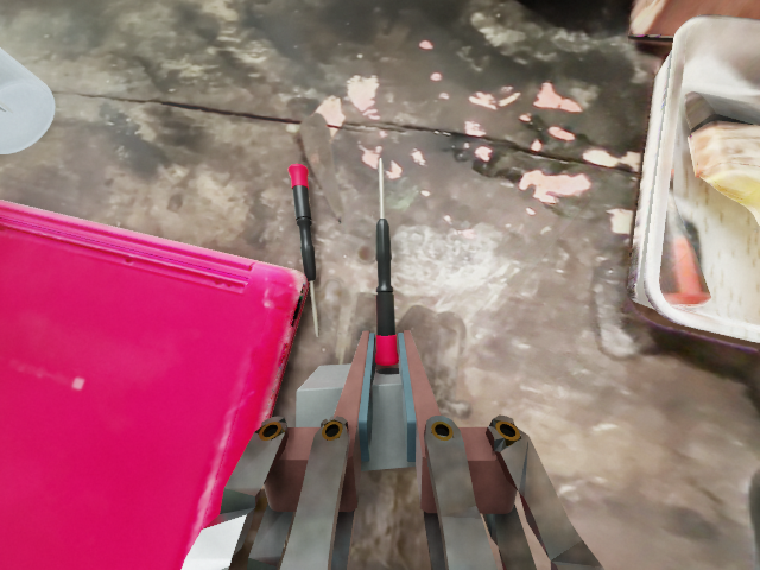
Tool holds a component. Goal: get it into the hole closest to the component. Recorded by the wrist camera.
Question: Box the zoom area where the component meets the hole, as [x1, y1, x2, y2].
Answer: [320, 270, 440, 390]
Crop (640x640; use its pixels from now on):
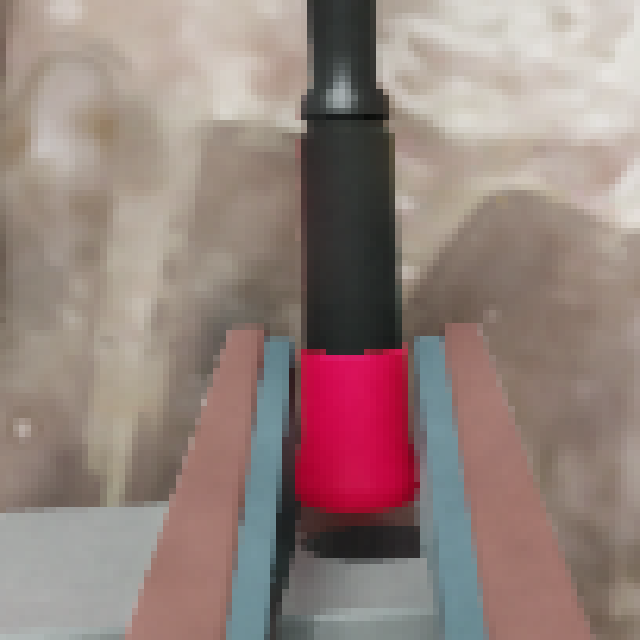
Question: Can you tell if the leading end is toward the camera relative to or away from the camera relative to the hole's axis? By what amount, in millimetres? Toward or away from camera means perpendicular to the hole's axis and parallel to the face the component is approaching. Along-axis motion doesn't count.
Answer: Can't tell exactly from this view: somewhere between 2.0 mm toward and 10.0 mm away. A closer look or another angle would help.
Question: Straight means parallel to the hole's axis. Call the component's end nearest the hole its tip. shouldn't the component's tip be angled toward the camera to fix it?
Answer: yes
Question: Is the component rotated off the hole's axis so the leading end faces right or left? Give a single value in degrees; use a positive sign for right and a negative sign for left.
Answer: -0.5
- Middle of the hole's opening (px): [374, 542]
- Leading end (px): [357, 494]
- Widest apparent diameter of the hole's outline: 147 px
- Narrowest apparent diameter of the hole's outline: 36 px
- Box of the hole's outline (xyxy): [301, 524, 448, 561]
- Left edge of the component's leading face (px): [291, 495]
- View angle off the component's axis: 74.8 degrees
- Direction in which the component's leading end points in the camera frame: [0.03, 1.00, -0.07]
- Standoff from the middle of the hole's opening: 4.1 mm
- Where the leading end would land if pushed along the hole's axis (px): [359, 533]
